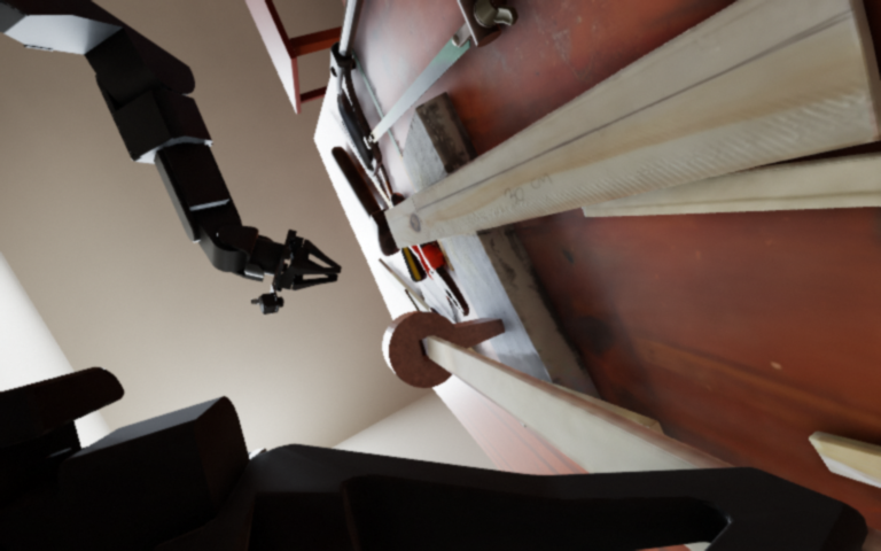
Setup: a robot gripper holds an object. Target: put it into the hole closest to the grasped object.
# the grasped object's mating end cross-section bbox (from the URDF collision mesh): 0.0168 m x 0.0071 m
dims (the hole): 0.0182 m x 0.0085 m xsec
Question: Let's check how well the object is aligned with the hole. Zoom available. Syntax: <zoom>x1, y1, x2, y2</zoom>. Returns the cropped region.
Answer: <zoom>370, 280, 490, 400</zoom>
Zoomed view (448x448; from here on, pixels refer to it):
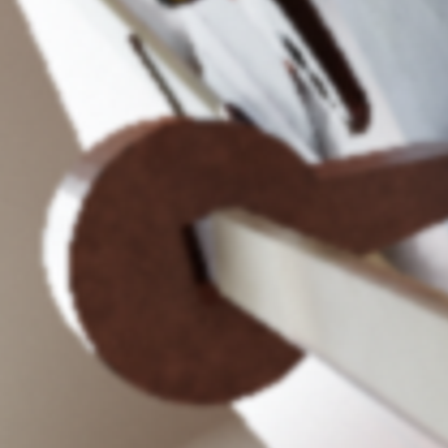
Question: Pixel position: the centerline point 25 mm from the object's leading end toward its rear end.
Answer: (256, 265)
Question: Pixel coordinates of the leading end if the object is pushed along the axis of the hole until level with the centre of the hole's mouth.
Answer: (208, 240)
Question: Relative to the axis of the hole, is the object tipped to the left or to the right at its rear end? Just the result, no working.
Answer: left
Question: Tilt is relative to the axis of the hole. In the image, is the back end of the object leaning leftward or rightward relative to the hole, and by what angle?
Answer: Leftward, 2°
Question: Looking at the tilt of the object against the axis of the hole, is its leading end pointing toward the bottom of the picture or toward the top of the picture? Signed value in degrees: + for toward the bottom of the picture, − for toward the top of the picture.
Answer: -1
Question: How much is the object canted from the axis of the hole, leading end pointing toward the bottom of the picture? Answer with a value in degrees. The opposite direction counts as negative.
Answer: -1
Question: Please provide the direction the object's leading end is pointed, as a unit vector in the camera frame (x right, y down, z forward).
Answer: [-0.22, 0.06, 0.97]
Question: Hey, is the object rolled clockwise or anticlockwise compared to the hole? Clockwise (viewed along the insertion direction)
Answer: clockwise
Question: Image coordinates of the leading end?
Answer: (229, 249)
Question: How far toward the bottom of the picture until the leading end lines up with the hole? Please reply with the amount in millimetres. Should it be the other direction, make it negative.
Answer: 4.3
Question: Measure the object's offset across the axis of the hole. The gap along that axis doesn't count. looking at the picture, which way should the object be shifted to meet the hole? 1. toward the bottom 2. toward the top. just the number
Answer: 1
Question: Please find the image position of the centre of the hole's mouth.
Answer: (209, 261)
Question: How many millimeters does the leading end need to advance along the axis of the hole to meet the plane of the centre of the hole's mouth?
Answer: Can't tell exactly when looking along the axis: about 2 to 36 mm. A look from the side would settle it.
